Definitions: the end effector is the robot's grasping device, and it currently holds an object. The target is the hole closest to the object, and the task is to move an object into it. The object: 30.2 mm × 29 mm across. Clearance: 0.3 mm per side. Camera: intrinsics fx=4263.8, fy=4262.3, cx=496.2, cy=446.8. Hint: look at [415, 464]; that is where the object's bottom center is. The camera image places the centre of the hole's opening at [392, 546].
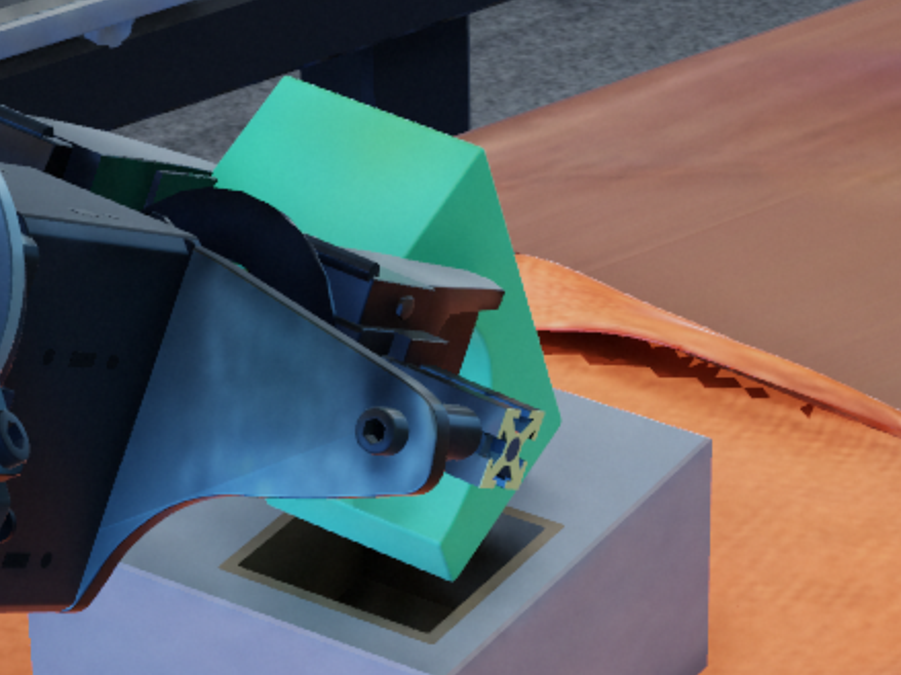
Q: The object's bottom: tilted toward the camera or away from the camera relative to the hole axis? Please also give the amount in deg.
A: 22 degrees away
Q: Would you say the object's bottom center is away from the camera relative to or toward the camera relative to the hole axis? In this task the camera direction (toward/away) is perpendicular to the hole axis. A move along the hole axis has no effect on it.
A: away
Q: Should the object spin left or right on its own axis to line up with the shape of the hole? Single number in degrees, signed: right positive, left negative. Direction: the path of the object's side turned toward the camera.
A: 1
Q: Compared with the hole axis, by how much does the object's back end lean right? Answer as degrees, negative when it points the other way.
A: -10
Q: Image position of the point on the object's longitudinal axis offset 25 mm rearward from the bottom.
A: [378, 356]
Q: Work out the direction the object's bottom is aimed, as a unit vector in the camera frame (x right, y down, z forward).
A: [0.18, 0.57, 0.80]
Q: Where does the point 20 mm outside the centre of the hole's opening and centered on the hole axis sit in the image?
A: [388, 421]
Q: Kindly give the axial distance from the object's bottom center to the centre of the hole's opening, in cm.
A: 1.00
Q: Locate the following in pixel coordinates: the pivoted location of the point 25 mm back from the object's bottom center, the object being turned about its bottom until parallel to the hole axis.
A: [411, 305]
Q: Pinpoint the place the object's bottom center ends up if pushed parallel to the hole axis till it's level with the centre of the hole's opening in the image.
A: [417, 526]
